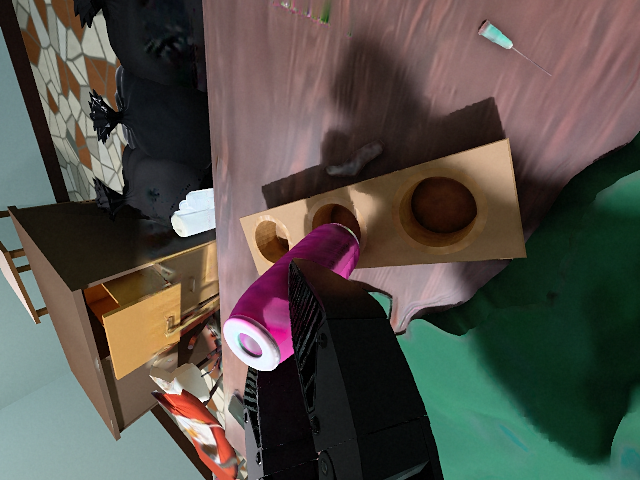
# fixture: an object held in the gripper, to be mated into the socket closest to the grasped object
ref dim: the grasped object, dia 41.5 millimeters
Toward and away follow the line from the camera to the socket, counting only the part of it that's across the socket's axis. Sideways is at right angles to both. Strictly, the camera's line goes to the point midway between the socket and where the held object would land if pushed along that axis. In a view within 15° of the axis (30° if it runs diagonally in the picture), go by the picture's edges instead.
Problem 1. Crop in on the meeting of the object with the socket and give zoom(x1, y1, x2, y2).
zoom(60, 110, 370, 420)
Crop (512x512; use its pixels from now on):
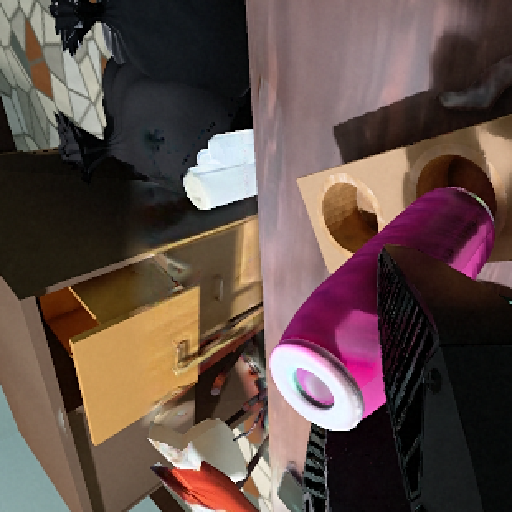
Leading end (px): (457, 223)
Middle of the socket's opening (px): (454, 200)
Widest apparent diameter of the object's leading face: 79 px
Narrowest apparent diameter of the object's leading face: 64 px
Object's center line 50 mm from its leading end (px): (406, 281)
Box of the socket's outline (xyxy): [416, 154, 496, 242]
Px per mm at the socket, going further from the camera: 1.7
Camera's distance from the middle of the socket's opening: 20.1 cm
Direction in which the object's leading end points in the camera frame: [0.43, -0.42, 0.80]
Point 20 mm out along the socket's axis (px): (431, 212)
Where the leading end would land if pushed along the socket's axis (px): (464, 218)
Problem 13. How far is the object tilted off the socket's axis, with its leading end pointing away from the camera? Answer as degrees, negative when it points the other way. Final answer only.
2
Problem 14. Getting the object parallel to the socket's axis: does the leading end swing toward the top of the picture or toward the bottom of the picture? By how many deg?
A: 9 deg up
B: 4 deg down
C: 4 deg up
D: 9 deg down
D
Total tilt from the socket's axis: 9 deg
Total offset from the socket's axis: 10 mm
